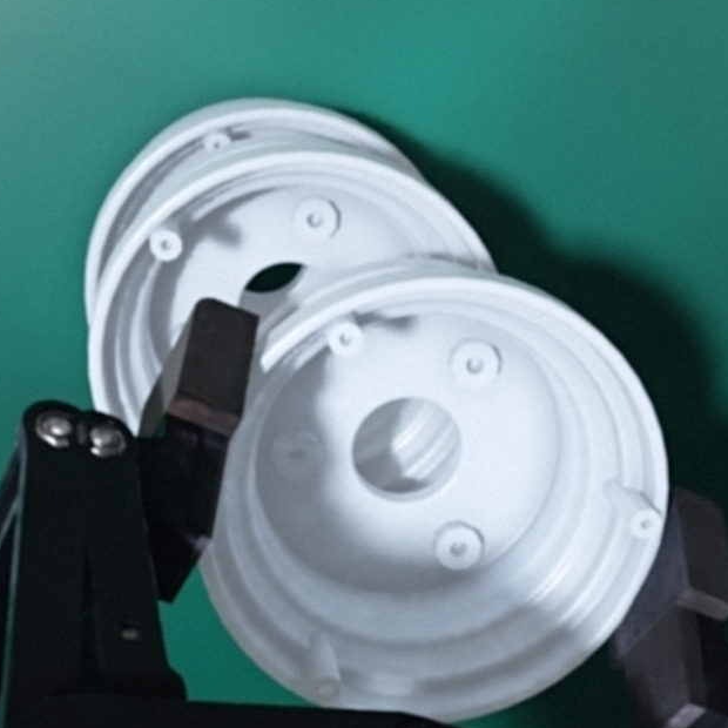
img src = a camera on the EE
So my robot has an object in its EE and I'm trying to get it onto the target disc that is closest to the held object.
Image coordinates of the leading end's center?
[403, 442]
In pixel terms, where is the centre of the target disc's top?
[307, 365]
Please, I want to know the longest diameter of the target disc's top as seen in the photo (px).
426 px
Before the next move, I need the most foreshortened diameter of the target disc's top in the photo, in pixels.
396 px
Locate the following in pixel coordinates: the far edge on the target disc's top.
[382, 536]
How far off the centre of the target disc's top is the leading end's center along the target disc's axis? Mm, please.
7 mm
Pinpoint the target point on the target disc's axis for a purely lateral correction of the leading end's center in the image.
[314, 384]
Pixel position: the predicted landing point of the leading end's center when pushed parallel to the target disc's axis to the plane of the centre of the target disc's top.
[394, 422]
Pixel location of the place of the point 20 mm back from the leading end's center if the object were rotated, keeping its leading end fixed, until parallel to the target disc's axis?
[432, 504]
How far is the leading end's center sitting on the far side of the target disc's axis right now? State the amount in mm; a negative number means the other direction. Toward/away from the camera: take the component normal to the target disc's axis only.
13
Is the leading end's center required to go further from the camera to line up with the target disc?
no
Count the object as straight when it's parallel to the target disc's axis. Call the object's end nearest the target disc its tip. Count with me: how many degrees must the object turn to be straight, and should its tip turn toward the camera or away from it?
4.8 degrees, toward the camera.
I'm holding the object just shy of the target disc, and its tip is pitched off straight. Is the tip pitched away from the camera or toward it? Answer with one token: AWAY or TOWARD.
AWAY
